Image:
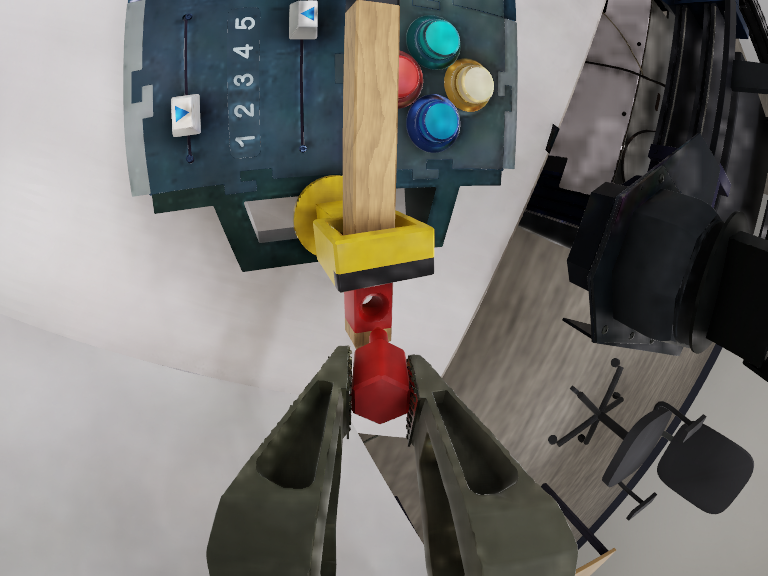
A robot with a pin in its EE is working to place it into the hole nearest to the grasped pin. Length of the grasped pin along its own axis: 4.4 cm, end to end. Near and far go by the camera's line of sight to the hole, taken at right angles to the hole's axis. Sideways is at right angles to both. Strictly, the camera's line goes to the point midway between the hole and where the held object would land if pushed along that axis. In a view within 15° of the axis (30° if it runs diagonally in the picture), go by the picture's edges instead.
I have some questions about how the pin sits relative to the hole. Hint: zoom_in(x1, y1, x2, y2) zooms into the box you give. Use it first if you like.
zoom_in(320, 280, 450, 410)
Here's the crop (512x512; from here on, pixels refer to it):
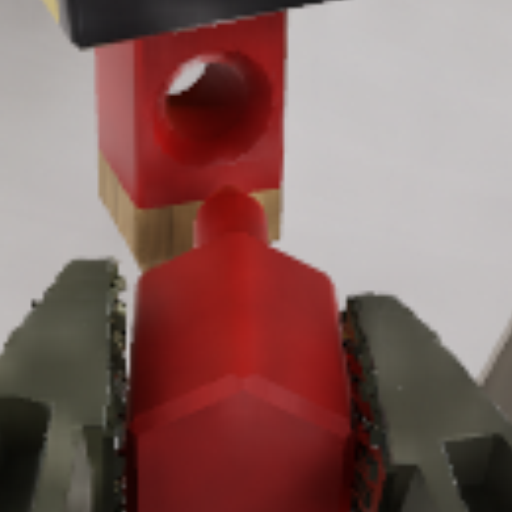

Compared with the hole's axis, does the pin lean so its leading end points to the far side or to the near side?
far side

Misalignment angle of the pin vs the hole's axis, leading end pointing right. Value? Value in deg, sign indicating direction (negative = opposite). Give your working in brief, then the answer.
Leading end at (230, 197)
30 mm back along its center line: (235, 374)
If it were straight, that would be at (353, 361)
The difference has a component of 99.4 px left
At about 12.15 px/mm, that's 99.4 / 12.15 = 8.2 mm
Its tail end leans asin(8.2 / 30) = 16° that way, so its leading end points right
Answer: 16

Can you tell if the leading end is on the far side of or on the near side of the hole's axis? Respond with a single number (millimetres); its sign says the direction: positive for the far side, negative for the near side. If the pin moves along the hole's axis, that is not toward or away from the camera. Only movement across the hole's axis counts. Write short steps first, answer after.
Leading end at (230, 197), hole at (213, 109)
Gap along the axis ≈ 3.4 mm
Pushed straight in, it lands at (218, 182)
Its miss has a component of 60.4 px to the far side
Scale that way ≈ 8.42 px/mm
Offset = 60.4 / 8.42 = 7.2 mm
Answer: 7.2

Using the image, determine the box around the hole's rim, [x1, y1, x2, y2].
[158, 56, 267, 162]

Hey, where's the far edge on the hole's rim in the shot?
(243, 148)

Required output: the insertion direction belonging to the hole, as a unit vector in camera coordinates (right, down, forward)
[-0.35, -0.36, 0.86]

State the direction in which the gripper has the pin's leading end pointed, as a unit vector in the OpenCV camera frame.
[-0.03, -0.38, 0.92]

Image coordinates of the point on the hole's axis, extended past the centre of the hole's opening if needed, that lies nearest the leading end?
(225, 124)
